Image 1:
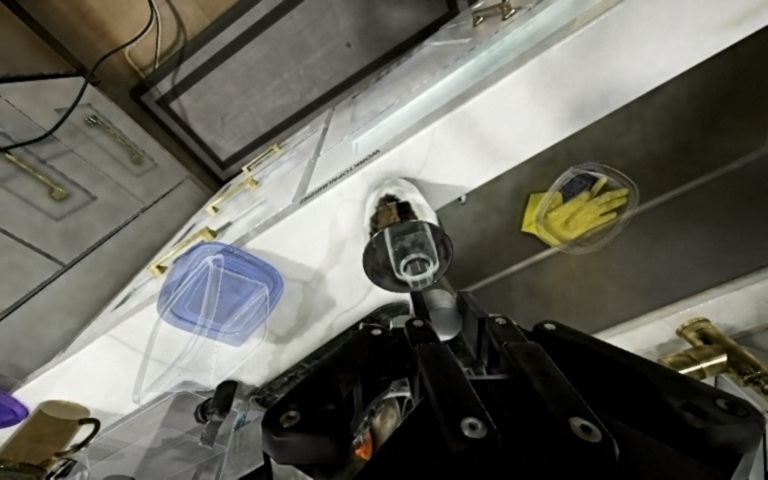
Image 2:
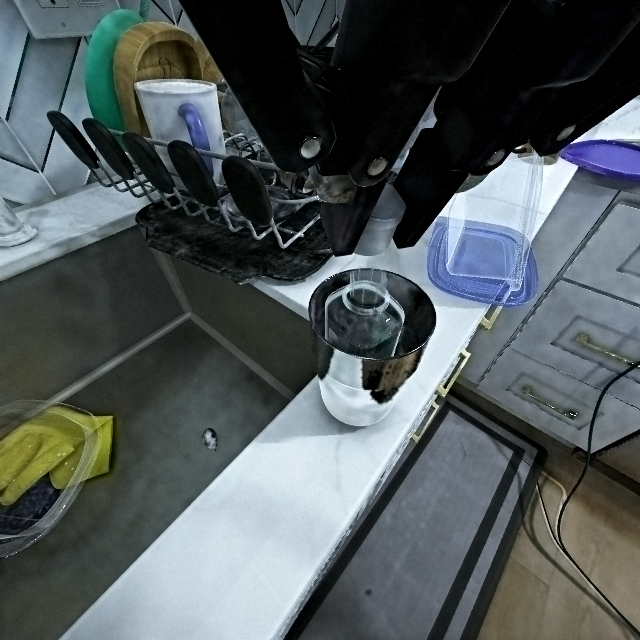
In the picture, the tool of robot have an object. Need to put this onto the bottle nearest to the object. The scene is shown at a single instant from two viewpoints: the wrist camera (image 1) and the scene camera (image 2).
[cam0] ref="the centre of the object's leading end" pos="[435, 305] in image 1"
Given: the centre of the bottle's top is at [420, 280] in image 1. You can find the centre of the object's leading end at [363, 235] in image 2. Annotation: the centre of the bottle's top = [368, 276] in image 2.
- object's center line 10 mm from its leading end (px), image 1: [439, 315]
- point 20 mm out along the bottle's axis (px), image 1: [426, 302]
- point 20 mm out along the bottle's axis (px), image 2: [373, 239]
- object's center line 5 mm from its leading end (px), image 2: [366, 226]
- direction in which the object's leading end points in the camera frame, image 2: [-0.13, 0.51, 0.85]
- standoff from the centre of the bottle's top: 22.8 mm
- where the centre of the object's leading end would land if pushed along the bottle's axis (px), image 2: [358, 278]
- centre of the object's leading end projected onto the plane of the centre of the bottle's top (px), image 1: [427, 280]
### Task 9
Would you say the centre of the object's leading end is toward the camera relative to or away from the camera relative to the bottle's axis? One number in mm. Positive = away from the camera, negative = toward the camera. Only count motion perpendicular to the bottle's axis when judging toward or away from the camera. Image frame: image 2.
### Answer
-2.2
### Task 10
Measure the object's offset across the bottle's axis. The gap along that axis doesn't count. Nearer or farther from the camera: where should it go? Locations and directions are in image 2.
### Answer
farther
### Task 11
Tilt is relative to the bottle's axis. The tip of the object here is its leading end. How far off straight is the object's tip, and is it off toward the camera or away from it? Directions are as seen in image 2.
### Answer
10°, away from the camera
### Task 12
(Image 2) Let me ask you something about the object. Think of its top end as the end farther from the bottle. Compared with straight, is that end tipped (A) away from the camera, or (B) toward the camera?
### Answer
B
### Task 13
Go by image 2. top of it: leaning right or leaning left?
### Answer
right
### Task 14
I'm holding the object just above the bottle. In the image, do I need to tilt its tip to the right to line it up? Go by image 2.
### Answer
Yes
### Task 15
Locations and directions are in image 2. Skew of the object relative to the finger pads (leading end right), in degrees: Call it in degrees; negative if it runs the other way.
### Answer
0
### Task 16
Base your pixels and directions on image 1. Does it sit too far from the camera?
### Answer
Yes.
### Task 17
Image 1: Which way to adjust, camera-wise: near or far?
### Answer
Near.
